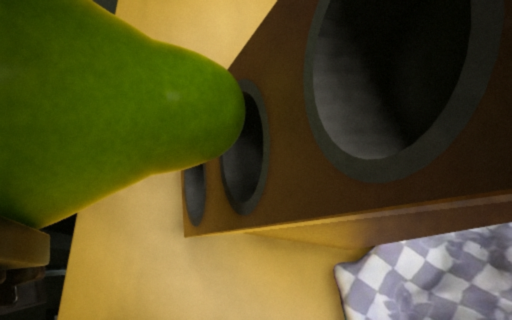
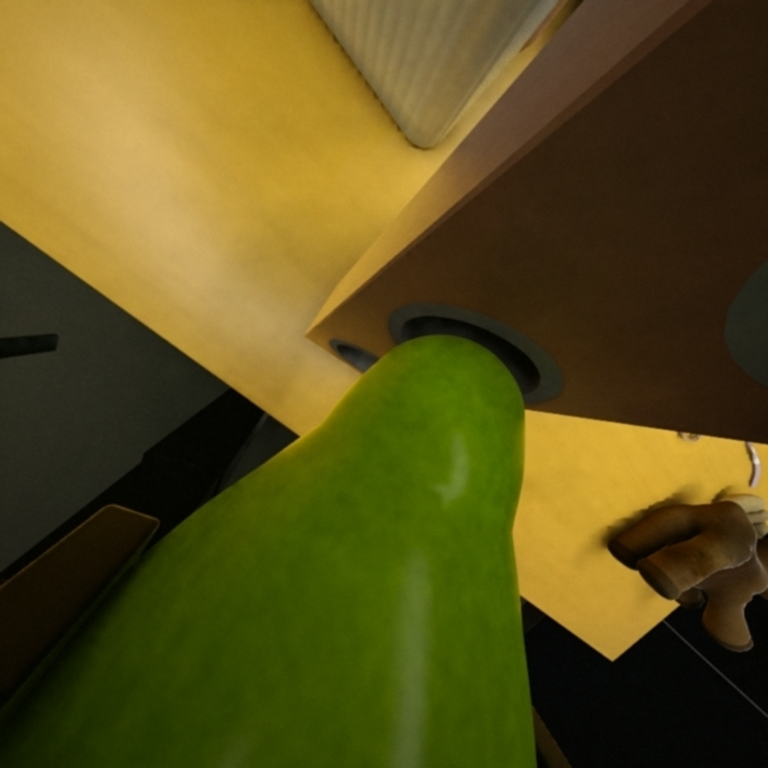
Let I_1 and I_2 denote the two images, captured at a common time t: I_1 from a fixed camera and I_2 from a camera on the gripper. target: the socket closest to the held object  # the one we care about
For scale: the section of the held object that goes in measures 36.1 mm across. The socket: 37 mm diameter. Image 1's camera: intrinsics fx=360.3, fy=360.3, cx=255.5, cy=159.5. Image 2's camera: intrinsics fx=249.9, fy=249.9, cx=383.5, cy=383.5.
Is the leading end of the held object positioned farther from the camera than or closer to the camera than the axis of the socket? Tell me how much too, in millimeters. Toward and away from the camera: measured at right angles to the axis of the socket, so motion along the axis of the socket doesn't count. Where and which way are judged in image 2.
13.4 mm closer
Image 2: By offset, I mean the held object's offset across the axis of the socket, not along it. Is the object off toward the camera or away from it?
toward
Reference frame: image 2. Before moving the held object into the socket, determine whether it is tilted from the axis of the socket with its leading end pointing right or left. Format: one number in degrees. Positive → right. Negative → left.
0
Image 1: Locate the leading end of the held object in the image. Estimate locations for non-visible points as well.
(239, 113)
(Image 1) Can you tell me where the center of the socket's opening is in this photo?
(240, 147)
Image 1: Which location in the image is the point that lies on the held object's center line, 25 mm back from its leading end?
(157, 109)
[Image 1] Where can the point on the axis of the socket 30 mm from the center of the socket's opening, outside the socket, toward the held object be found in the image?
(147, 146)
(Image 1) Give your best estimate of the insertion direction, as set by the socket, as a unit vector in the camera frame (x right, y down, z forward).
[0.91, 0.00, 0.40]
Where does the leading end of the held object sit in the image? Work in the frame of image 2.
(466, 351)
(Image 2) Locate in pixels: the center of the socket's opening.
(462, 361)
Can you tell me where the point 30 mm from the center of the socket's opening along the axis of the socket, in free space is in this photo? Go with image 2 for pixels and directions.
(410, 465)
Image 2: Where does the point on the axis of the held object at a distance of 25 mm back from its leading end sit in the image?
(413, 459)
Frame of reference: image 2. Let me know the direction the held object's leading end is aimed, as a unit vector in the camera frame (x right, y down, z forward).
[0.47, -0.86, 0.19]
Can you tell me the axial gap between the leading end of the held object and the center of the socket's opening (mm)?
3.3
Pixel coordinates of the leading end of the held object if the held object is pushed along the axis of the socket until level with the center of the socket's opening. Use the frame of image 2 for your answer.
(473, 338)
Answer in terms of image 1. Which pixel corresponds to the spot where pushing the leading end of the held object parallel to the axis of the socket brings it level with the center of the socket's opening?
(249, 113)
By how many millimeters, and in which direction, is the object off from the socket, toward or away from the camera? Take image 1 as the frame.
7.5 mm toward the camera
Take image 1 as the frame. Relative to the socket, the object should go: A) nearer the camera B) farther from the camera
B
